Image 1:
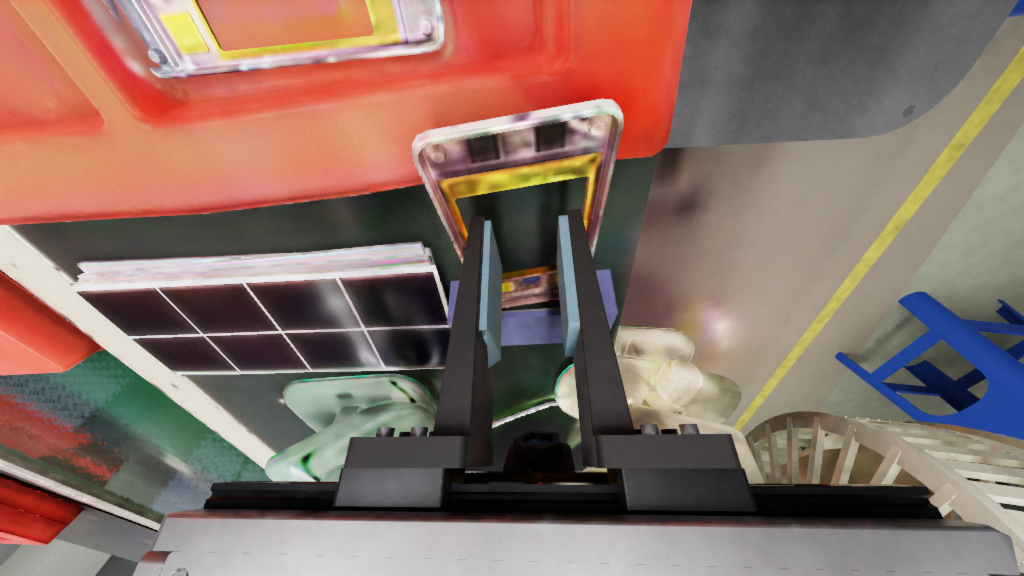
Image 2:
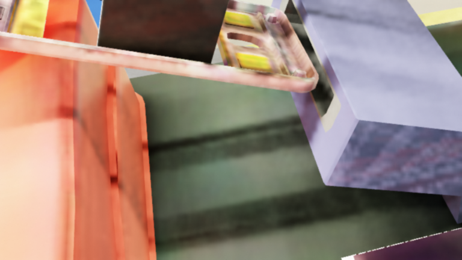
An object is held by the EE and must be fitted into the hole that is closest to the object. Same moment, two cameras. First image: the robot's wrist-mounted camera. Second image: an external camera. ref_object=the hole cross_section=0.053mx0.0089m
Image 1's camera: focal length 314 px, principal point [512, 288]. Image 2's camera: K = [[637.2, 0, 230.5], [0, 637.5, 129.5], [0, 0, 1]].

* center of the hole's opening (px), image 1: [529, 301]
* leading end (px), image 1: [533, 299]
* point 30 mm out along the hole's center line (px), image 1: [523, 270]
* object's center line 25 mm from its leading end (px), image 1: [530, 274]
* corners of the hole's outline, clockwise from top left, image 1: [477, 296], [583, 289], [585, 305], [476, 312]
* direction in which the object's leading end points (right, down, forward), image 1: [0.11, 0.45, 0.89]
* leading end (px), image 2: [298, 48]
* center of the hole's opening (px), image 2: [305, 53]
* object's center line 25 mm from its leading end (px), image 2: [220, 35]
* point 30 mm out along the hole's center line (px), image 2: [210, 39]
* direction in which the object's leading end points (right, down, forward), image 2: [0.95, 0.12, 0.28]
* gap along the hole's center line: 1 mm
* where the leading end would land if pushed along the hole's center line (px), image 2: [303, 49]
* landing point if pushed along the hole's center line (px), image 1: [533, 300]

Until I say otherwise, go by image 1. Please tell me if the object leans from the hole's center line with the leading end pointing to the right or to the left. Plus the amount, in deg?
1.3° left

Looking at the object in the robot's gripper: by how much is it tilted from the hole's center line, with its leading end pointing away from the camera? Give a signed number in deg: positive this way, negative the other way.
0.5

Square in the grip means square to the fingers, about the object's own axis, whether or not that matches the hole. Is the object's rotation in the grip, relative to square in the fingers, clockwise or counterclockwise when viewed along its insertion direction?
Counterclockwise

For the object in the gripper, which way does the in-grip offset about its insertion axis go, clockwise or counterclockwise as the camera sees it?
counterclockwise

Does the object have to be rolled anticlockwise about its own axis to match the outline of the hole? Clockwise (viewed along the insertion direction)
no

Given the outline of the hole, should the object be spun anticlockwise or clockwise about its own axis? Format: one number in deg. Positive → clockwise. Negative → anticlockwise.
6.3
